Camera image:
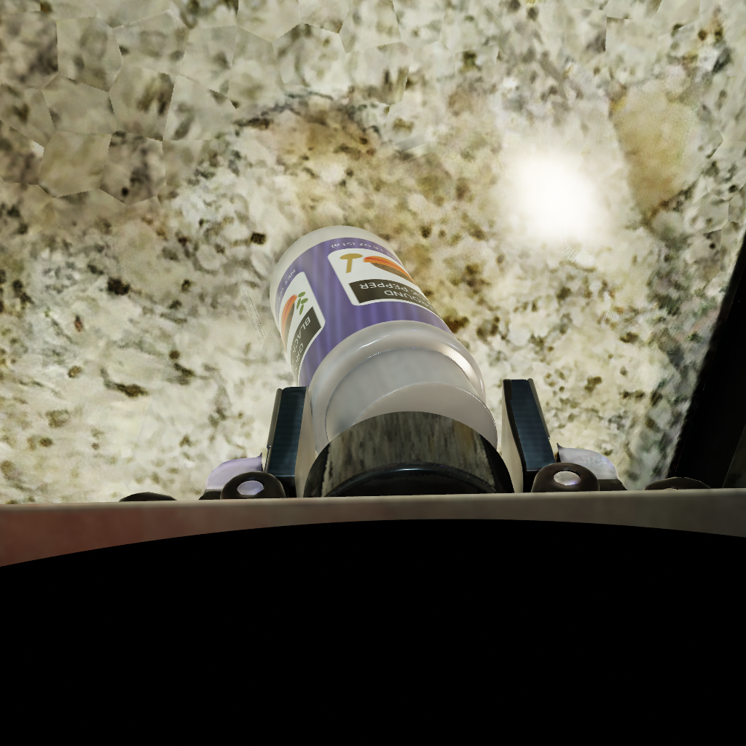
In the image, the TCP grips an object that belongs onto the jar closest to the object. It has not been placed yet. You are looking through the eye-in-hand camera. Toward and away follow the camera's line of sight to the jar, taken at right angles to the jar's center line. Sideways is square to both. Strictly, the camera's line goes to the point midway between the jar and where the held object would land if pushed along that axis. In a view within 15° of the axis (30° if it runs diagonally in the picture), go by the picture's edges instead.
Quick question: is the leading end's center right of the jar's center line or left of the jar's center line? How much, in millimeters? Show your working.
Leading end at (408, 504), jar at (420, 455)
Gap along the axis ≈ 19.4 mm
Pushed straight on, it lands at (386, 455)
Its miss has a component of 30.6 px left
Scale that way ≈ 4.26 px/mm
Offset = 30.6 / 4.26 = 7.2 mm
Answer: 7.2 mm left
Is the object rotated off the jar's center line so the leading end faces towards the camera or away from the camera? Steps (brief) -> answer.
Leading end at (408, 504)
10 mm back along its center line: (410, 531)
If it were straight, that would be at (421, 533)
The difference has a component of 5.3 px towards the camera
At about 3.77 px/mm, that's 5.3 / 3.77 = 1.4 mm
Its tail end leans asin(1.4 / 10) = 8° that way, so its leading end points away from the camera
Answer: away
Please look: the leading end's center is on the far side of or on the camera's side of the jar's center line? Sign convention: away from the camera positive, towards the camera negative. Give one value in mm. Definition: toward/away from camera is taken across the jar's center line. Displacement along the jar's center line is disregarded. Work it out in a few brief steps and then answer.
Leading end at (408, 504), jar at (420, 455)
Gap along the axis ≈ 19.4 mm
Pushed straight on, it lands at (386, 455)
Its miss has a component of 14.4 px towards the camera
Scale that way ≈ 3.45 px/mm
Offset = 14.4 / 3.45 = 4.2 mm
Answer: -4.2
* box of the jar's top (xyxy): [339, 382, 497, 521]
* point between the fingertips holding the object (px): (404, 413)
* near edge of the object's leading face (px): (369, 417)
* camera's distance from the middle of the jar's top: 19.6 cm
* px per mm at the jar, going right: 4.2
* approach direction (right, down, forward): [-0.22, -0.45, 0.86]
